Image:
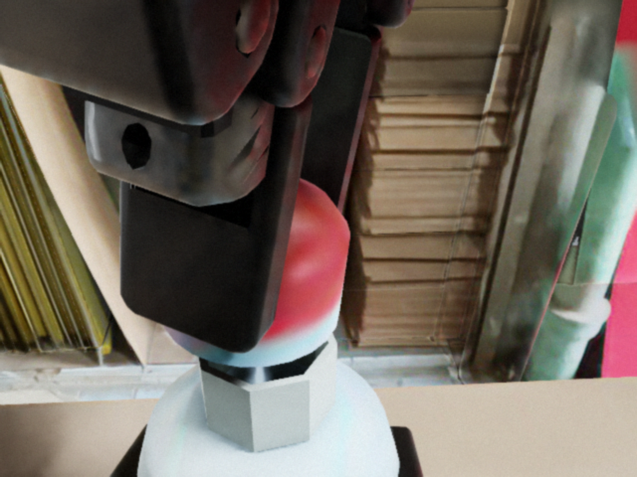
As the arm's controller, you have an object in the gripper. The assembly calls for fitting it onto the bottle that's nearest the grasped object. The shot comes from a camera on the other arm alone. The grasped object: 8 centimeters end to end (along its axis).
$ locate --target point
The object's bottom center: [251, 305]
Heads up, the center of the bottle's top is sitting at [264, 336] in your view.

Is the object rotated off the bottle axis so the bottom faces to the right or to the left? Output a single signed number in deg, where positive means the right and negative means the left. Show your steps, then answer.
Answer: Bottom at [251, 305]
10 mm back along its center line: [255, 257]
If it were straight, that would be at [248, 258]
The difference has a component of 6.5 px to the right
At about 6.12 px/mm, that's 6.5 / 6.12 = 1.1 mm
Its top leans asin(1.1 / 10) = 6° that way, so its bottom points to the left
Final answer: -6

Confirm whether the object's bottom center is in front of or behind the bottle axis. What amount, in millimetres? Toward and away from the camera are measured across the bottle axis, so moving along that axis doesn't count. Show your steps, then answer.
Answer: Bottom at [251, 305], bottle at [264, 336]
Gap along the axis ≈ 6.4 mm
Pushed straight on, it lands at [253, 333]
Its miss has a component of 3.7 px away from the viewer
Scale that way ≈ 3.83 px/mm
Offset = 3.7 / 3.83 = 1.0 mm
Final answer: behind, 1.0 mm

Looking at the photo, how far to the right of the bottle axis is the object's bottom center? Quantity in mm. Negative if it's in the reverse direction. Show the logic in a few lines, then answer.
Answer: Bottom at [251, 305], bottle at [264, 336]
Gap along the axis ≈ 6.4 mm
Pushed straight on, it lands at [253, 333]
Its miss has a component of 10.4 px to the left
Scale that way ≈ 5.65 px/mm
Offset = 10.4 / 5.65 = 1.8 mm
Final answer: -1.8

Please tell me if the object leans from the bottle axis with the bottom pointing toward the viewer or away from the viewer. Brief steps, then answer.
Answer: Bottom at [251, 305]
10 mm back along its center line: [255, 257]
If it were straight, that would be at [248, 258]
The difference has a component of 1.2 px away from the viewer
At about 3.53 px/mm, that's 1.2 / 3.53 = 0.3 mm
Its top leans asin(0.3 / 10) = 2° that way, so its bottom points toward the viewer
Final answer: toward

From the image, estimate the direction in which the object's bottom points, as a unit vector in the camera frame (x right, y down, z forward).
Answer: [-0.11, 0.85, 0.51]

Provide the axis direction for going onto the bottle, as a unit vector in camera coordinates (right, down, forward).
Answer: [-0.01, 0.83, 0.56]
